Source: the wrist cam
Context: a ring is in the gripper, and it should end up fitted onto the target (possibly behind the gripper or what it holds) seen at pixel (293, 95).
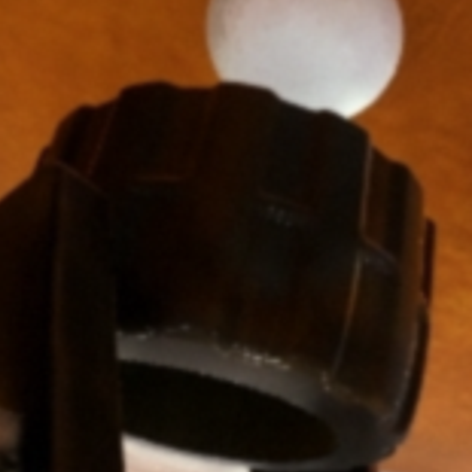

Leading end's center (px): (232, 222)
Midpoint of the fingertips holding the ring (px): (187, 313)
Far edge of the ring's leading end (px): (218, 306)
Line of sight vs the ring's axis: 57.2°
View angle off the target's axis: 44.8°
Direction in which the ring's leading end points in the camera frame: [0.24, -0.87, 0.44]
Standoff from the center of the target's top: 25.4 mm
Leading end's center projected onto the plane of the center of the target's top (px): (258, 105)
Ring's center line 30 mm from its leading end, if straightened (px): (187, 407)
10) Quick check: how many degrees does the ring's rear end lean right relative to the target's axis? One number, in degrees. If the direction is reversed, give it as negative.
0.3
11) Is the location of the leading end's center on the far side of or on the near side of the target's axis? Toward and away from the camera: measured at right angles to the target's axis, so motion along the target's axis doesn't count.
Far side
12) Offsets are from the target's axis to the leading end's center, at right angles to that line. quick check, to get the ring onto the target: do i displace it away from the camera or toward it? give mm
toward the camera, 4.2 mm
